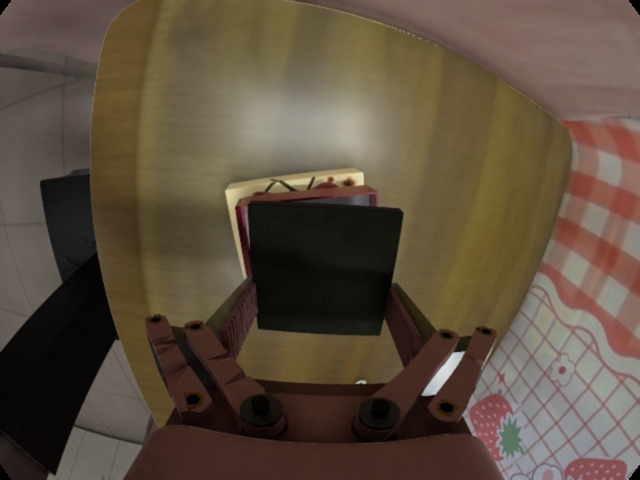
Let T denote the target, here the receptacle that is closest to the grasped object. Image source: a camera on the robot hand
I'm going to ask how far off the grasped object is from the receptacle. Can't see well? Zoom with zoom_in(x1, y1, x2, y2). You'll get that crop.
zoom_in(180, 130, 420, 370)
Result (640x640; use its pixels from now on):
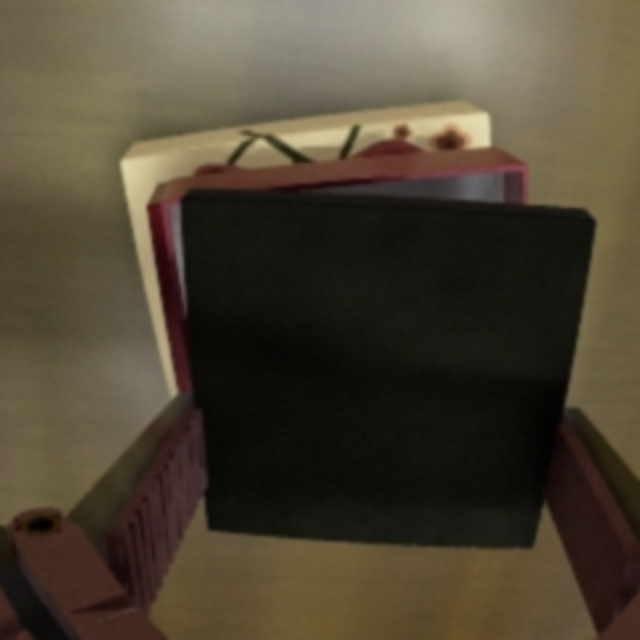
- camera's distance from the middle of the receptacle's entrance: 16.9 cm
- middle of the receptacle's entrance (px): (362, 355)
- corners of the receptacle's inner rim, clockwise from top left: (166, 205), (523, 169), (513, 467), (223, 511)

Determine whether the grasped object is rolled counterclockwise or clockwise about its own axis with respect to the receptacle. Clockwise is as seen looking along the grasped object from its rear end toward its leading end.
clockwise

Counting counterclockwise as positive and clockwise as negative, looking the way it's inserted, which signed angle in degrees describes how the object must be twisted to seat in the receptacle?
5.5°
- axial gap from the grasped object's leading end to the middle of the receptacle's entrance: 18 mm
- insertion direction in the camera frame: [-0.18, -0.38, 0.91]

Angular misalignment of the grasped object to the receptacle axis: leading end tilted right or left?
right

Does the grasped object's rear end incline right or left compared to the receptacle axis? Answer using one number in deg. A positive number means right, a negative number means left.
-11.9

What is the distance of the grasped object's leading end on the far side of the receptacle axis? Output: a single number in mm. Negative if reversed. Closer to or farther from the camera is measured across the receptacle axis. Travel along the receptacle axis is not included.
-3

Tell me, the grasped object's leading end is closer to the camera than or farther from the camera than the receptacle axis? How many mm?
closer, 3 mm
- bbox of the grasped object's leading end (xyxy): [190, 186, 587, 528]
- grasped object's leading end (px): (379, 380)
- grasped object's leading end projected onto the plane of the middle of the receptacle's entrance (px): (364, 341)
